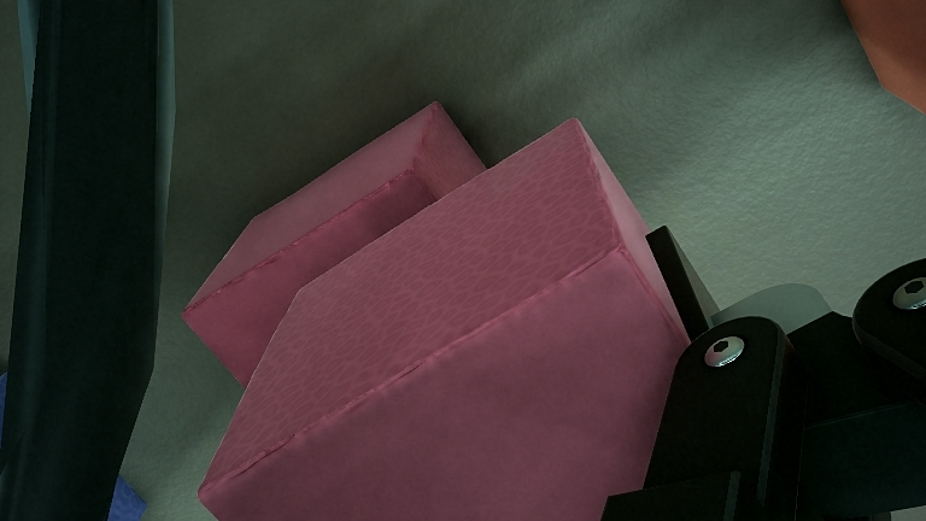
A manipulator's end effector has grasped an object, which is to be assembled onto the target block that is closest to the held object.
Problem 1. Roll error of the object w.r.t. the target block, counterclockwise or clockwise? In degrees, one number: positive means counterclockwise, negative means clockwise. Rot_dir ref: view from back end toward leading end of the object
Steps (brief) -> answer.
Across its leading end, its midline runs from (389, 404) to (662, 247)
Matched to the target block, that would run from (388, 403) to (663, 249)
So it's rolled about 1° counterclockwise
=> 1

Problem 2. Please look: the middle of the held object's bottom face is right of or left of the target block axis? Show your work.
Leading end at (519, 330), target block at (379, 357)
Gap along the axis ≈ 16.2 mm
Pushed straight on, it lands at (518, 291)
Its miss has a component of 129.4 px right
Scale that way ≈ 4.92 px/mm
Offset = 129.4 / 4.92 = 26.3 mm
=> right

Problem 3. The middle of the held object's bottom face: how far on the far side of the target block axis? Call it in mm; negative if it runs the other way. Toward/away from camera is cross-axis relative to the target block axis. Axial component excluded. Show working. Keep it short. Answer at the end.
Leading end at (519, 330), target block at (379, 357)
Gap along the axis ≈ 16.2 mm
Pushed straight on, it lands at (518, 291)
Its miss has a component of 83.2 px towards the camera
Scale that way ≈ 4.35 px/mm
Offset = 83.2 / 4.35 = 19.1 mm
=> -19.1

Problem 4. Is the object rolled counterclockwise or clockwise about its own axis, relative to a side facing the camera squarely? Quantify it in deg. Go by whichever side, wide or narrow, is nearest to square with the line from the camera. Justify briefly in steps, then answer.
Across its leading end, its midline runs from (389, 404) to (662, 247)
Square to the camera, that would run from (358, 329) to (684, 331)
So it's rolled about 33° counterclockwise
=> counterclockwise, 33°

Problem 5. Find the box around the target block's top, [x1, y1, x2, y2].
[176, 164, 578, 517]

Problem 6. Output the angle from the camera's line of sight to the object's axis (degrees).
28°

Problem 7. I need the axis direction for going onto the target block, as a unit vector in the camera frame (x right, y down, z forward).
[0.05, -0.40, 0.91]

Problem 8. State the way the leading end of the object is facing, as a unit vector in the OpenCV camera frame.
[0.06, -0.40, 0.92]

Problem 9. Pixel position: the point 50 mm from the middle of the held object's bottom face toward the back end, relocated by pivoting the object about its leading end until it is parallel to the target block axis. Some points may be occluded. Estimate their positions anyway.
(523, 508)
